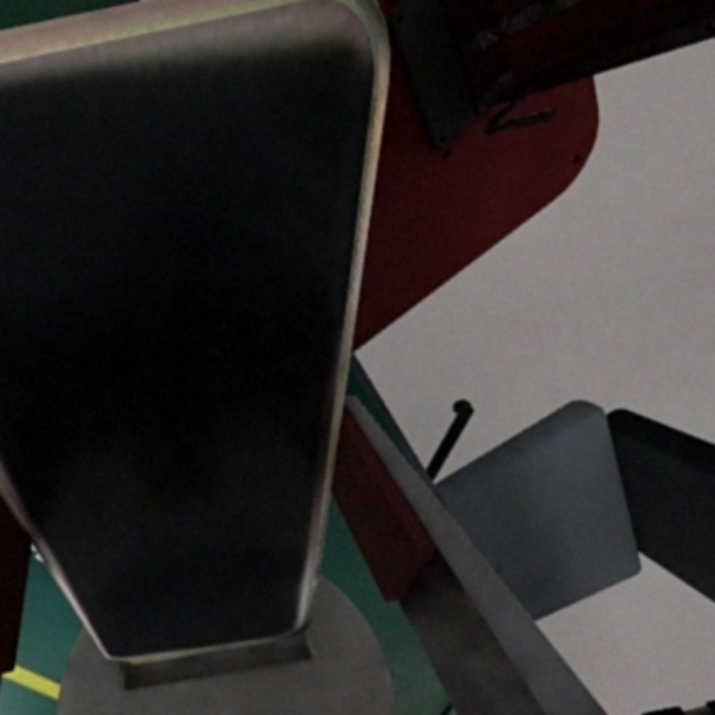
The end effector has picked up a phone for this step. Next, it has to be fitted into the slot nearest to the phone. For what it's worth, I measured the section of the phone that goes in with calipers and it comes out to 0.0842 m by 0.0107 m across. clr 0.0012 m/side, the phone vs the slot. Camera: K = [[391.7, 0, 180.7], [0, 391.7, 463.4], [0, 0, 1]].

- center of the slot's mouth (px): (214, 660)
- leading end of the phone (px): (209, 641)
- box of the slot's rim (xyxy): [117, 629, 318, 692]
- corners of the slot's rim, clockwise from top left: (118, 662), (307, 629), (318, 657), (117, 692)
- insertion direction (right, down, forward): [0.17, 0.82, 0.54]
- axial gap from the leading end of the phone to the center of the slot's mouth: 0.012 m
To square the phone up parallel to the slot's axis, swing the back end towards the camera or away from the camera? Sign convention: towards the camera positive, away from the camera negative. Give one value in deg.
-8
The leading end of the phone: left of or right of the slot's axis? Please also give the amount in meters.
0.000 m
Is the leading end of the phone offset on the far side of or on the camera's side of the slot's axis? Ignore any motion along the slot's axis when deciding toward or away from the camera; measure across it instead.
far side
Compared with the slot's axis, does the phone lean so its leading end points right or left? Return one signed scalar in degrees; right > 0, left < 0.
0
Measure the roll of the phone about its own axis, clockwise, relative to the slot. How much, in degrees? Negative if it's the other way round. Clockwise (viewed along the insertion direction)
0
